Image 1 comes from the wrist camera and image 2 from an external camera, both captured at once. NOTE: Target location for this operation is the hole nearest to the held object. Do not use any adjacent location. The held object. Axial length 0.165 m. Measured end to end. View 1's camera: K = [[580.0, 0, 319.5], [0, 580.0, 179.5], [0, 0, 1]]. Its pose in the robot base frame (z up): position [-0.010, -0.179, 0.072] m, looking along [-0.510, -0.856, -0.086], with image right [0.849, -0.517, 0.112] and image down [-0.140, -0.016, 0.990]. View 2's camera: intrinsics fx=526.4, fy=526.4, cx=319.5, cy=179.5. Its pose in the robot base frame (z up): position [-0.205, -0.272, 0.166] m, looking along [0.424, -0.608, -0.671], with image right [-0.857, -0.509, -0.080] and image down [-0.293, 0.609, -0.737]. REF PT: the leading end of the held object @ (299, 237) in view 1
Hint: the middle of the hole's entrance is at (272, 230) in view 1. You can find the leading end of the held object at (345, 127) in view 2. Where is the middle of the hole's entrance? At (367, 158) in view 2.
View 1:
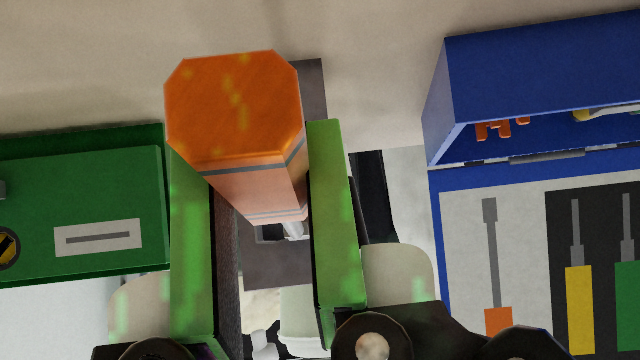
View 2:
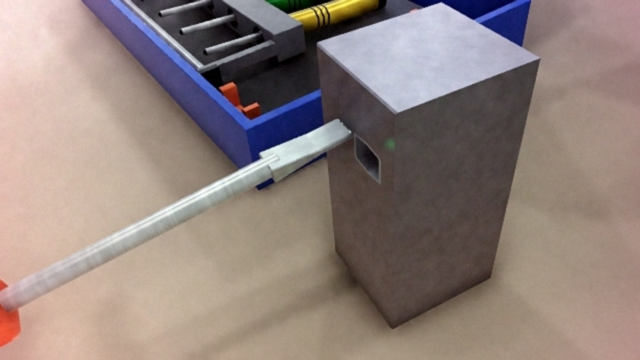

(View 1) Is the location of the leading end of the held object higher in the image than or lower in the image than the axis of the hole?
Lower
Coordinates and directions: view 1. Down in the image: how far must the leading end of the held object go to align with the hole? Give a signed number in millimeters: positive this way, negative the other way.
-3
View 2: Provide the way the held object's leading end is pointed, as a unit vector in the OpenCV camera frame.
[0.86, -0.46, 0.22]
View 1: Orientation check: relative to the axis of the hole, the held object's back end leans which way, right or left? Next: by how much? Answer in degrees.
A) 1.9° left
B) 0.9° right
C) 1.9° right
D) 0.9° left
A
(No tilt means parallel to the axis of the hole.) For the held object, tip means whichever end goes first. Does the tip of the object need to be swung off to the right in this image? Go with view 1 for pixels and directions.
No.
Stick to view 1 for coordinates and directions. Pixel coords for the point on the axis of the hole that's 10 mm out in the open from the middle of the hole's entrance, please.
(270, 230)
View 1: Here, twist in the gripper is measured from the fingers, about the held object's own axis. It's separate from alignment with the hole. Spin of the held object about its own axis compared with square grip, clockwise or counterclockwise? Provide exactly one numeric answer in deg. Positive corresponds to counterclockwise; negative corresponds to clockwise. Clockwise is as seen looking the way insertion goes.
-0.7
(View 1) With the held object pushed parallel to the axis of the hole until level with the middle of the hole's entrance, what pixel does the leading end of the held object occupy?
(299, 237)
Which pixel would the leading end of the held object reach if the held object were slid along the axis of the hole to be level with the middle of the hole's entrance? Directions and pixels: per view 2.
(347, 126)
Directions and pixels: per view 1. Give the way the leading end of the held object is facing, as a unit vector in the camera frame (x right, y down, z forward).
[0.02, 0.20, 0.98]
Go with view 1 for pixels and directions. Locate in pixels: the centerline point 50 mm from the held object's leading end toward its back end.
(291, 221)
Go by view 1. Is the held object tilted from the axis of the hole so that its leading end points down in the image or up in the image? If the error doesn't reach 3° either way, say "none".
Down
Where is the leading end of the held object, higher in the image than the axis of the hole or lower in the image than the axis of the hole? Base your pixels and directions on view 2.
Higher
